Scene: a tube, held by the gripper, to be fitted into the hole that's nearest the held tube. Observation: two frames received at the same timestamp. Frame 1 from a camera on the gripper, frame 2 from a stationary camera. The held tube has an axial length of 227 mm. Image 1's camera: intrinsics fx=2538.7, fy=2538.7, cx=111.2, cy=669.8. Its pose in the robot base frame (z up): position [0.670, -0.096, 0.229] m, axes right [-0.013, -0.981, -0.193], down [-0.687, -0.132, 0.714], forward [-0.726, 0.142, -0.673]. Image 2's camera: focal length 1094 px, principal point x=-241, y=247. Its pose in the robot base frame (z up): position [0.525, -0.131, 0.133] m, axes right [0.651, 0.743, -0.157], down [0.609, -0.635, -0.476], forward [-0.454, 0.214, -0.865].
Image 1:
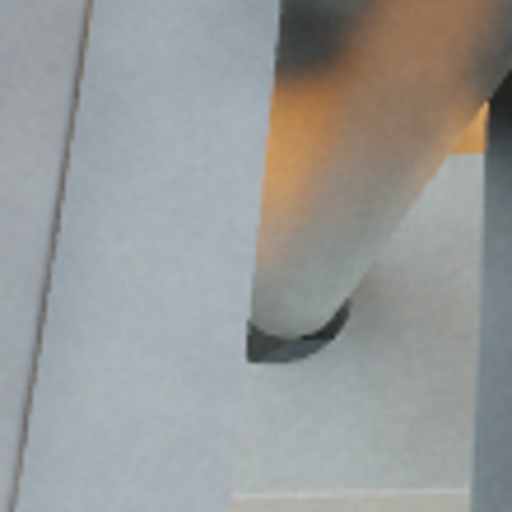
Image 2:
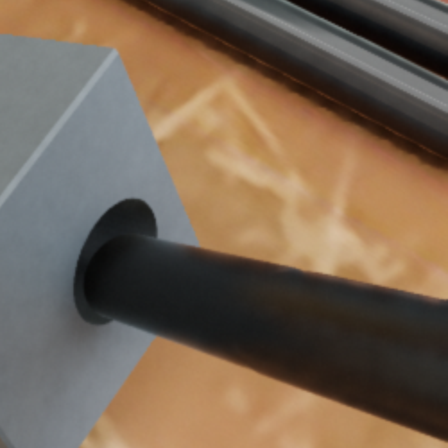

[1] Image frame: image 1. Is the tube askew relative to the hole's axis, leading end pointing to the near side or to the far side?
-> Far side
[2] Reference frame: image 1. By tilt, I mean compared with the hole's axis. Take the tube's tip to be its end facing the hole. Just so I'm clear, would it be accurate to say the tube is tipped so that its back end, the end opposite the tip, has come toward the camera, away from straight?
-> Yes
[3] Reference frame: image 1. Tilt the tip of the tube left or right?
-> Right
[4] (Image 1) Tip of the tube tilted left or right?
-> Left
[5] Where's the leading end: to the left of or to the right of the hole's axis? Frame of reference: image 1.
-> Right
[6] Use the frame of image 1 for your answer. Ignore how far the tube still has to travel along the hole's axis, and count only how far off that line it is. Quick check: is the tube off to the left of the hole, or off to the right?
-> It's off to the right.
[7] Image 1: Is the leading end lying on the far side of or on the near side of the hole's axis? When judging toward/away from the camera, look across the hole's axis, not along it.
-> Near side
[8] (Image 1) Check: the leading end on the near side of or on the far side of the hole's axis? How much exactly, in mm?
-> 0.8 mm to the near side
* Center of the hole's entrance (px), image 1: x=275, y=299
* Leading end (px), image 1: x=288, y=291
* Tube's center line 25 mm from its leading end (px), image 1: x=295, y=272
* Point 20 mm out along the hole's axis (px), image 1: x=244, y=214
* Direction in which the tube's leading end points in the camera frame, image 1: [0.04, -0.07, 1.00]
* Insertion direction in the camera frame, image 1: [0.22, 0.31, 0.93]
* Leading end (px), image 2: x=123, y=276
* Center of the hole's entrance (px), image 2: x=116, y=262
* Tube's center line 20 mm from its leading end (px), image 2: x=228, y=306
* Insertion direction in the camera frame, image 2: [-0.60, -0.25, 0.76]
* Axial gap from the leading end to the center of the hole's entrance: 2.2 mm
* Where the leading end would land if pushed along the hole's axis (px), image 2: x=108, y=271
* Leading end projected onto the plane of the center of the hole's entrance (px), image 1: x=291, y=300
